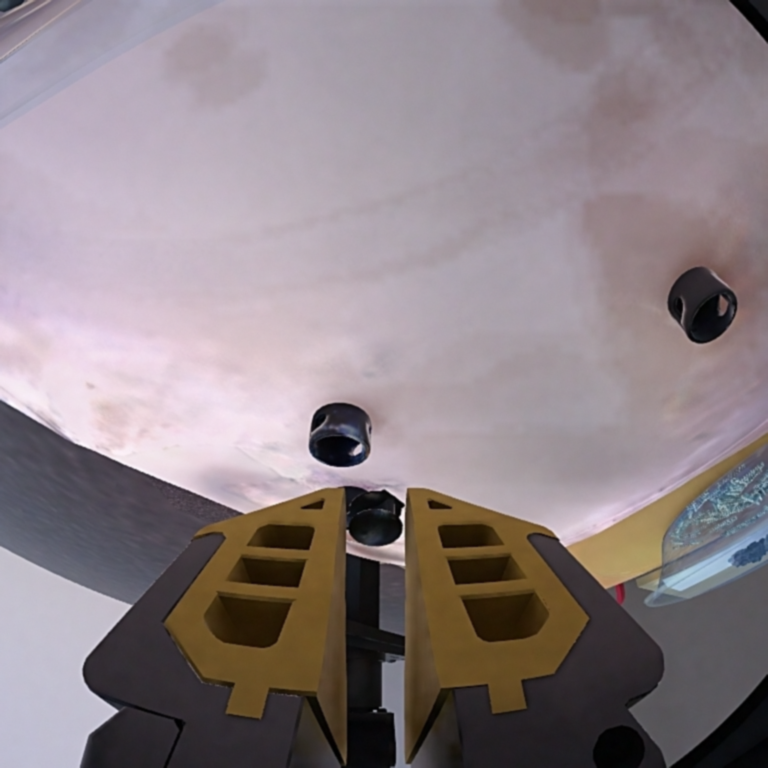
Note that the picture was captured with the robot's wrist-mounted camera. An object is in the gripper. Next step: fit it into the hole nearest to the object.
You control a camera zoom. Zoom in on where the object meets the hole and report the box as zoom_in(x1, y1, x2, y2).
zoom_in(260, 390, 450, 580)
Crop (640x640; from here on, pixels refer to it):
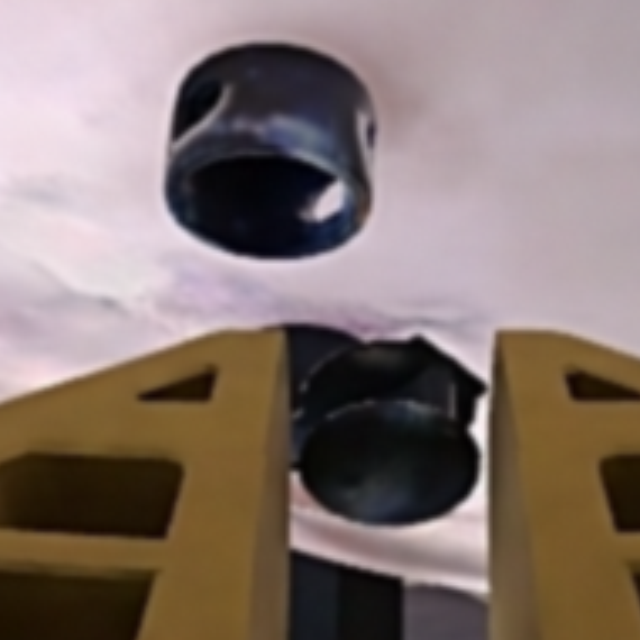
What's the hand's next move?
Swing the object's back end 16 degrees to the far side, pivoting on its leading end. Shift the object 10.0 mm left and 6.0 mm to the near side. Then guide it straight in.
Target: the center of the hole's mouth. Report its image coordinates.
(266, 207)
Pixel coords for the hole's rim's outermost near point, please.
(265, 154)
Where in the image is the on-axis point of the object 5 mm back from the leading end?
(389, 448)
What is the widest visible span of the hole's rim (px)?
171 px
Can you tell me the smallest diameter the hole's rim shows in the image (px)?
98 px
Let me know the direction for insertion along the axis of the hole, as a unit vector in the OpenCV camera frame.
[0.00, -0.71, 0.70]
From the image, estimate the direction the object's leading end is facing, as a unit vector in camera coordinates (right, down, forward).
[-0.01, -0.49, 0.87]
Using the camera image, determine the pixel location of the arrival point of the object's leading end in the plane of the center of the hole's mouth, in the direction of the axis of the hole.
(391, 256)
